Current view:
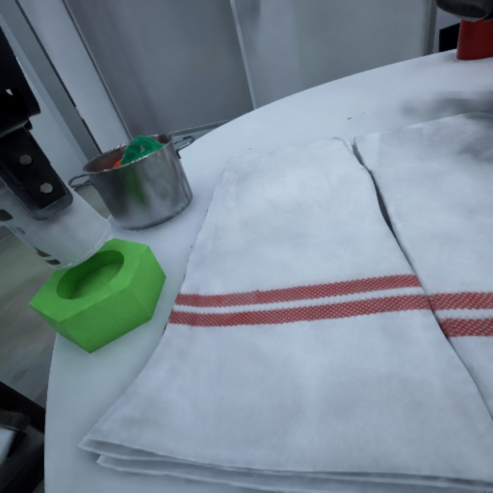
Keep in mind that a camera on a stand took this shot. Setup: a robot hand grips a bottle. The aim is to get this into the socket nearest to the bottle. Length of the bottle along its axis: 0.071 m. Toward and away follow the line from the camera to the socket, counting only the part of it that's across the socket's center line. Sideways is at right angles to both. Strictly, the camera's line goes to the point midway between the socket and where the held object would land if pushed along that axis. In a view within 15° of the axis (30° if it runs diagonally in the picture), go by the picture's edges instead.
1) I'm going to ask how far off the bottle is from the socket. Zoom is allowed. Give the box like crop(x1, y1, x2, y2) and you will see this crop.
crop(30, 170, 180, 320)
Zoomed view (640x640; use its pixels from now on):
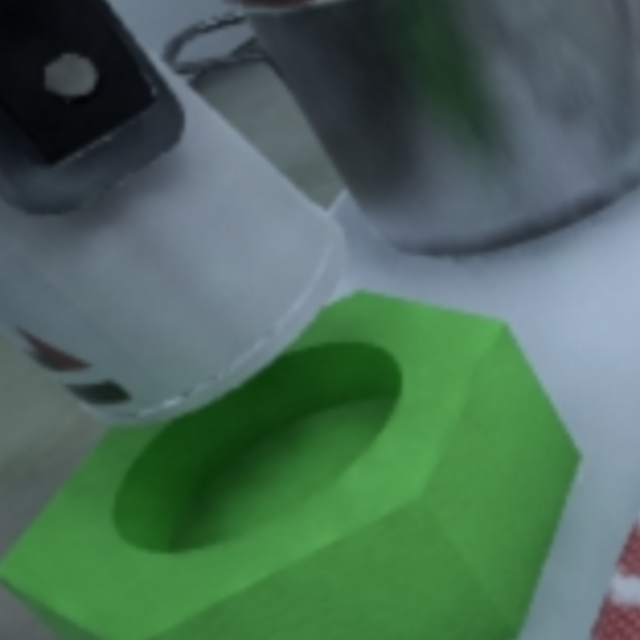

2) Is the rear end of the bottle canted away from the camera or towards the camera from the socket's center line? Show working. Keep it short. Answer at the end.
If it were straight, the bottle would be seen about 68° from end-on
It's seen about 66° from end-on
Its rear end leans 68 - 66 = 2° towards the camera, so its lower end points away from the camera
Final answer: Towards

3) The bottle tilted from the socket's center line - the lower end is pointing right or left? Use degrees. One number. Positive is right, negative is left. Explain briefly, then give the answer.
Lower end at (219, 313)
20 mm back along its center line: (121, 217)
If it were straight, that would be at (139, 204)
The difference has a component of 21.8 px left
At about 7.79 px/mm, that's 21.8 / 7.79 = 2.8 mm
Its rear end leans asin(2.8 / 20) = 8° that way, so its lower end points right
Final answer: 8

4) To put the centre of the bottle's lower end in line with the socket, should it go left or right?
Left

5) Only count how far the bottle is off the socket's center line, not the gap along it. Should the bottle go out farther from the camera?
No

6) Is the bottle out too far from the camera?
Yes
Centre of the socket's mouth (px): (260, 437)
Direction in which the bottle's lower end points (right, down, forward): [0.31, 0.68, 0.67]
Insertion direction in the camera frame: [0.24, 0.78, 0.58]
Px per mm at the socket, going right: 7.2
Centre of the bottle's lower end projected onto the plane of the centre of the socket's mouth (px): (282, 399)
